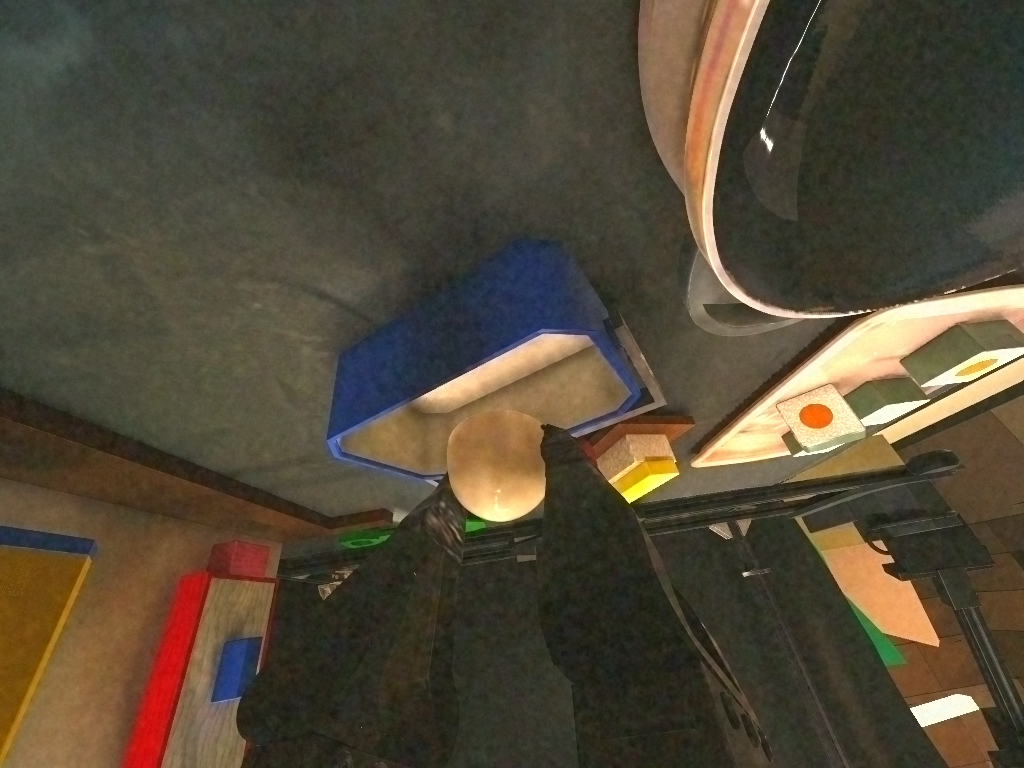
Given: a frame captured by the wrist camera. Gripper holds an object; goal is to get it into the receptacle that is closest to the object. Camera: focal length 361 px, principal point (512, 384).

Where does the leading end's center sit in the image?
(500, 444)
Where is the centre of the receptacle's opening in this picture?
(483, 427)
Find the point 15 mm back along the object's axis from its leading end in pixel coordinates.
(500, 478)
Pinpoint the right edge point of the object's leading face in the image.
(551, 441)
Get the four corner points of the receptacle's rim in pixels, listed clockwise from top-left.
(317, 449), (575, 318), (641, 405), (436, 482)
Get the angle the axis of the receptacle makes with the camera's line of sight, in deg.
63.7 deg
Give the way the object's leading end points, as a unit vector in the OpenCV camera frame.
[-0.04, -0.64, 0.76]
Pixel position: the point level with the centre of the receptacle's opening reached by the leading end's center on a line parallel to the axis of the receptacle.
(496, 414)
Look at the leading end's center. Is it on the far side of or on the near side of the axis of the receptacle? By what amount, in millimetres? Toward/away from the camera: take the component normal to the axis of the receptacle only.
Near side, 10 mm
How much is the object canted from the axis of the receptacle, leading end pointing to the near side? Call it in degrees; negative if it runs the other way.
-17.2
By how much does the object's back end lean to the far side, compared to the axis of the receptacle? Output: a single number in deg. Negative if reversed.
-17.2
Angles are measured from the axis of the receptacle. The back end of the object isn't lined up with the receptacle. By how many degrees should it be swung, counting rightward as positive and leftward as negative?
+5.3°
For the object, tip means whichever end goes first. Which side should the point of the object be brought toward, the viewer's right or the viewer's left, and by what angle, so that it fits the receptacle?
The viewer's left, 5.3°
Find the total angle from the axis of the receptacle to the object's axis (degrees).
18.0 deg
